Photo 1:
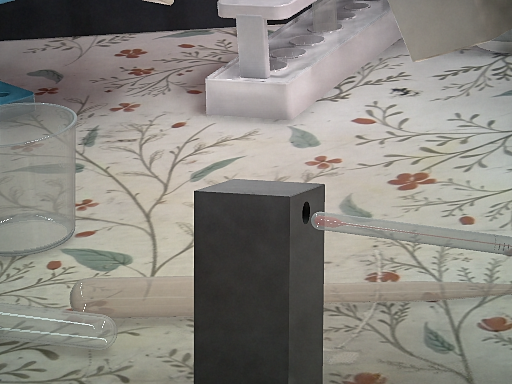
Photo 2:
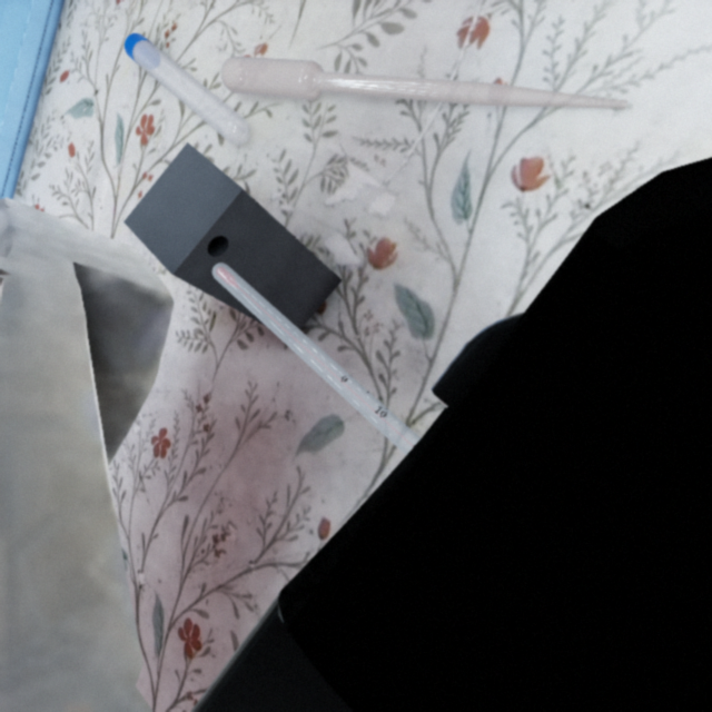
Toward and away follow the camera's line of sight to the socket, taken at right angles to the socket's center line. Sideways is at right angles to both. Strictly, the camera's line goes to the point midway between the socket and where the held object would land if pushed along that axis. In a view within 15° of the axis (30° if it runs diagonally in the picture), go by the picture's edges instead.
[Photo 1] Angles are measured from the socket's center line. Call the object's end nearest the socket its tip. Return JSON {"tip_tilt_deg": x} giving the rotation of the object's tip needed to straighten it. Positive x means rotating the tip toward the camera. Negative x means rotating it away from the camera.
{"tip_tilt_deg": -2.1}

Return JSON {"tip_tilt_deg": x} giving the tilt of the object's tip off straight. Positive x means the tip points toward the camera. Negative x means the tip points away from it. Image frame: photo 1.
{"tip_tilt_deg": 2.1}

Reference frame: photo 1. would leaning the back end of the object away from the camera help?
no

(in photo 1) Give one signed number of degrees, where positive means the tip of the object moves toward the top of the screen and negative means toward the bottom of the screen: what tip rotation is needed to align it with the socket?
-3.8

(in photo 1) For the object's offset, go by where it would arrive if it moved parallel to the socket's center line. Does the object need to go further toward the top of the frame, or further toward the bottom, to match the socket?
Further toward the top

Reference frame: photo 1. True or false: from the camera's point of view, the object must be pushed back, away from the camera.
True

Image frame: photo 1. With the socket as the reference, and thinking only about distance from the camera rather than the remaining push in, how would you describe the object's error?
Closer to the camera than the target

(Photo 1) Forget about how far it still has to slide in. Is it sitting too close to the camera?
Yes
